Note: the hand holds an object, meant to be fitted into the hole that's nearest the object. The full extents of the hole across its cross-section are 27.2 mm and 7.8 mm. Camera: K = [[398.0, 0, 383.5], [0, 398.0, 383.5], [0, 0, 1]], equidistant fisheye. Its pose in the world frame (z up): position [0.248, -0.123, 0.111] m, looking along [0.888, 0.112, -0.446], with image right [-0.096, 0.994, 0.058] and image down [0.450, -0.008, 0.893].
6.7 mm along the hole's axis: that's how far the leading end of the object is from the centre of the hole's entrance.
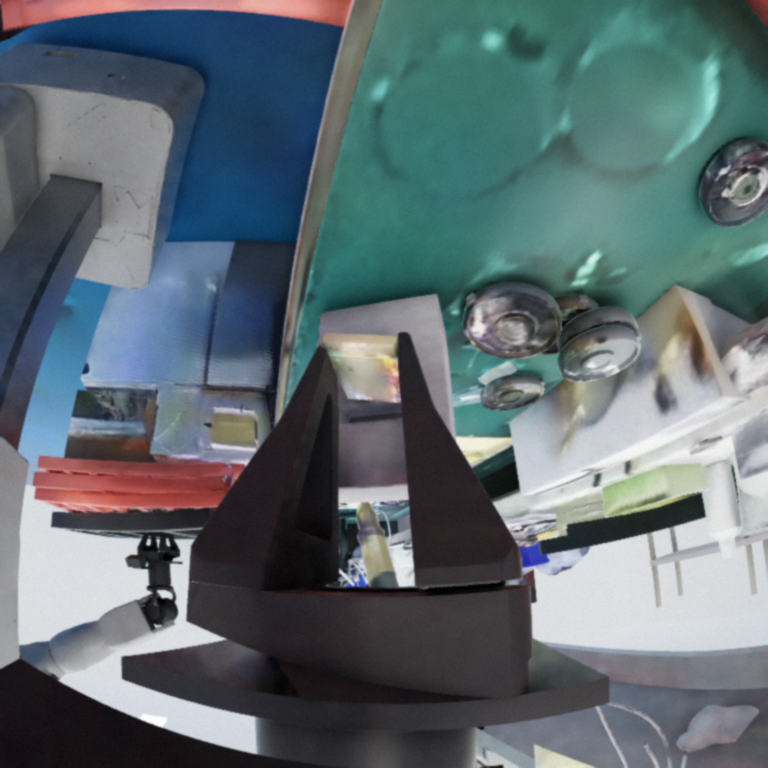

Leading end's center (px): (379, 397)
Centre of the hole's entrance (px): (371, 411)
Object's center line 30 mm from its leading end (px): (359, 345)
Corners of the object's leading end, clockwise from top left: (350, 389), (412, 394), (410, 405), (347, 399)
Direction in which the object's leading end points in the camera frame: [0.19, 0.55, 0.81]
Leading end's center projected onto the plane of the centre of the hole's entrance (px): (383, 403)
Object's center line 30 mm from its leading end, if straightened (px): (354, 358)
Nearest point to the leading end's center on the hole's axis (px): (366, 405)

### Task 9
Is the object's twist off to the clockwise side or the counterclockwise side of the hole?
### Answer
clockwise

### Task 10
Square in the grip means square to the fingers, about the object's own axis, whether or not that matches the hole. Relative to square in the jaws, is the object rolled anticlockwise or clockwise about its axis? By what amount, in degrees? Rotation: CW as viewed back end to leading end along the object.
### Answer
Clockwise, 12°

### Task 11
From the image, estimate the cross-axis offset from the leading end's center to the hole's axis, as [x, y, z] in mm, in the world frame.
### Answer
[1.7, -4.9, 2.4]

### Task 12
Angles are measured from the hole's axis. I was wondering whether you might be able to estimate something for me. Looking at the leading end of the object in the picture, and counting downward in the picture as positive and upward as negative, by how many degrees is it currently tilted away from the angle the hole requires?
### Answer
+8°

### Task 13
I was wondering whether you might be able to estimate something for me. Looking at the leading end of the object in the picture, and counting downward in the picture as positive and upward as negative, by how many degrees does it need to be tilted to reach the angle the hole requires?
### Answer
-8°

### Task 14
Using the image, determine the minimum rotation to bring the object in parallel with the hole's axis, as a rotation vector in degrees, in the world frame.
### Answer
[-3, 8, 3]

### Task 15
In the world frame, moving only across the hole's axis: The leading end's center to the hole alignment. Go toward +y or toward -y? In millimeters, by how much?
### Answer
-y, 4.9 mm

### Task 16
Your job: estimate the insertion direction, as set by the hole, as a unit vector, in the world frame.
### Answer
[0.94, 0.34, 0.00]

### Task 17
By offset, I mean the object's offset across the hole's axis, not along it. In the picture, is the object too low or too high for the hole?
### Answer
It's too high in the picture.

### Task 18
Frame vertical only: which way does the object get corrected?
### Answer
Toward the bottom
